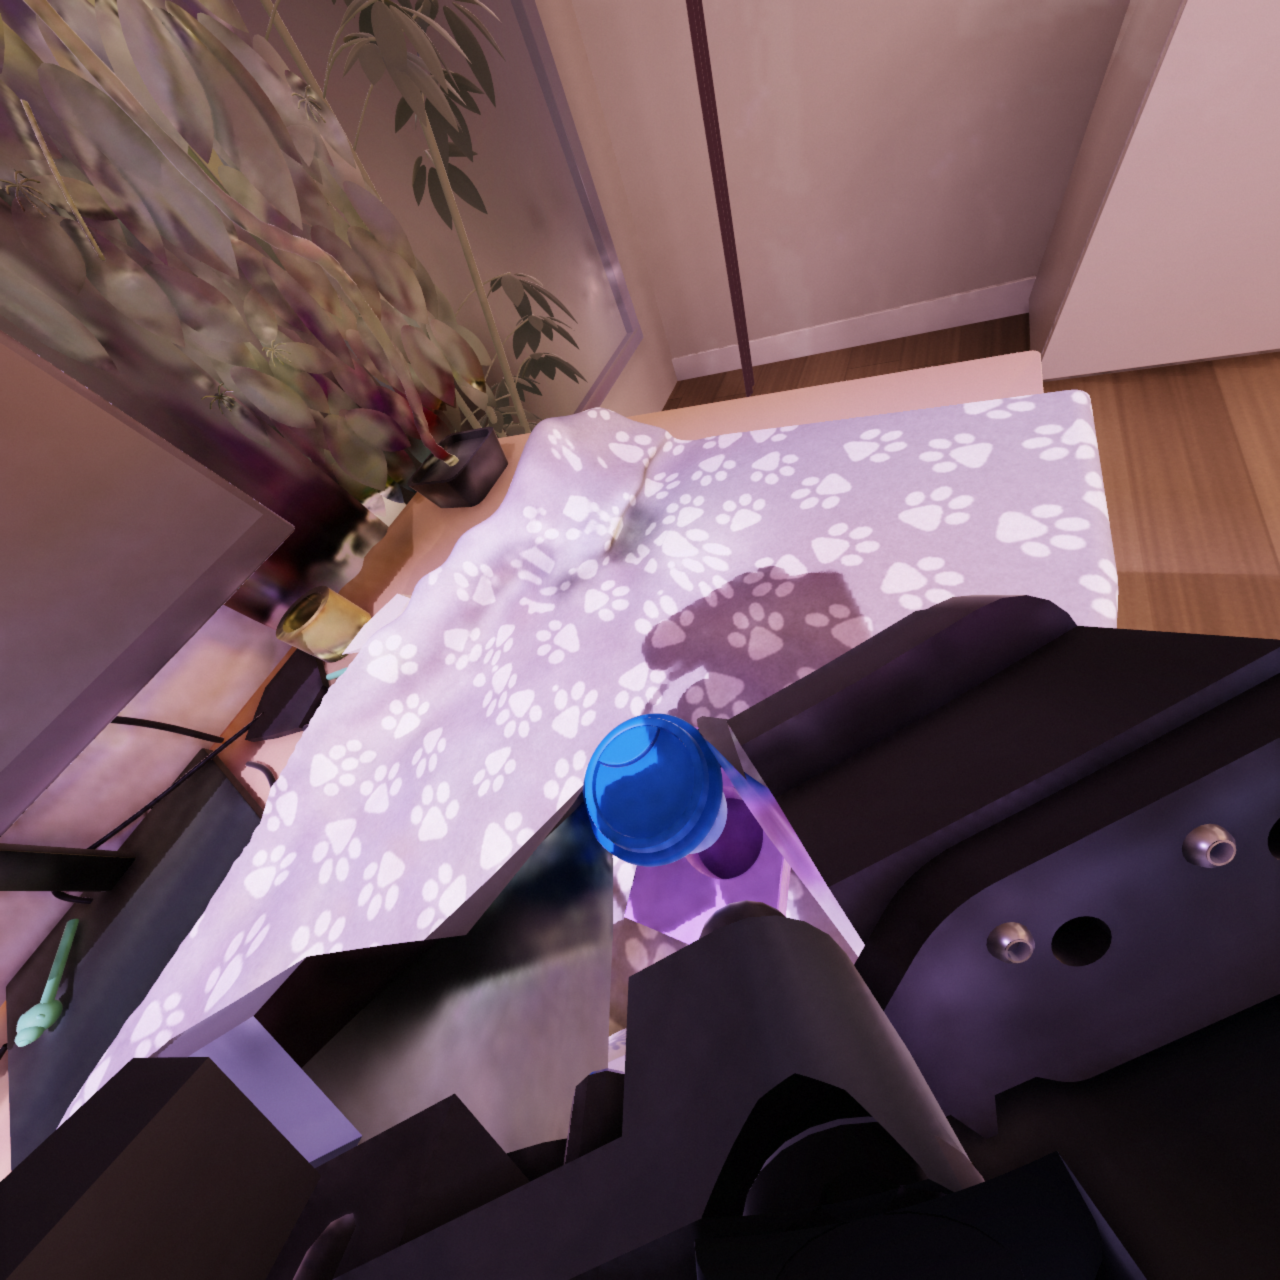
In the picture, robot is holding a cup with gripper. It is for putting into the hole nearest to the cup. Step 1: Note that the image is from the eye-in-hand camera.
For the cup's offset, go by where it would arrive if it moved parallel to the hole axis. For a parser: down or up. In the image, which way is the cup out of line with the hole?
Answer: up

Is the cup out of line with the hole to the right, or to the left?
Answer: left

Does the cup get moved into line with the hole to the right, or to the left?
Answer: right

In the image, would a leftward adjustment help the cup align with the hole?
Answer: No
